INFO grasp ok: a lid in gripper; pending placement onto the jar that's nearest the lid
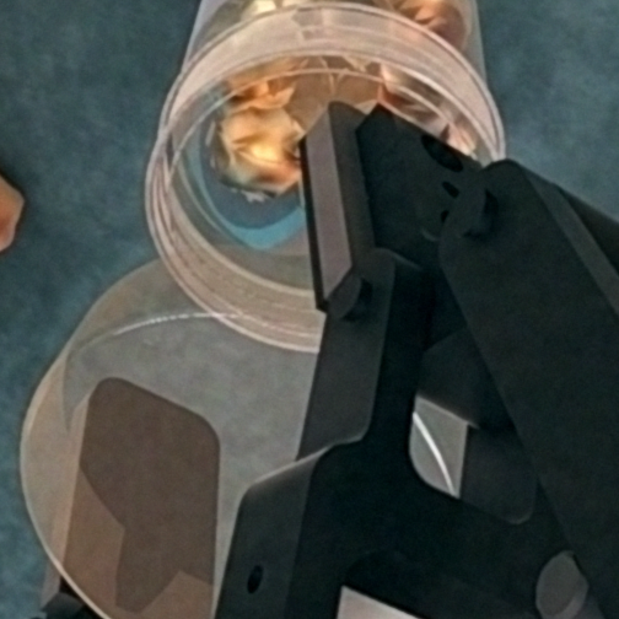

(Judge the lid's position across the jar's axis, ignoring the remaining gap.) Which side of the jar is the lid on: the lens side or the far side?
the far side
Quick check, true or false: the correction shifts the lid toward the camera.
True
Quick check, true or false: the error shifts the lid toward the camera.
False
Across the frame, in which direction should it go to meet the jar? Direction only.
right
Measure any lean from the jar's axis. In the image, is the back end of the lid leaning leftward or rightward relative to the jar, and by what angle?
Leftward, 9°
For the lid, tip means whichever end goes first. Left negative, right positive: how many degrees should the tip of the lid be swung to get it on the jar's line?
-9°
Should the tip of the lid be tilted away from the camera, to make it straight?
No
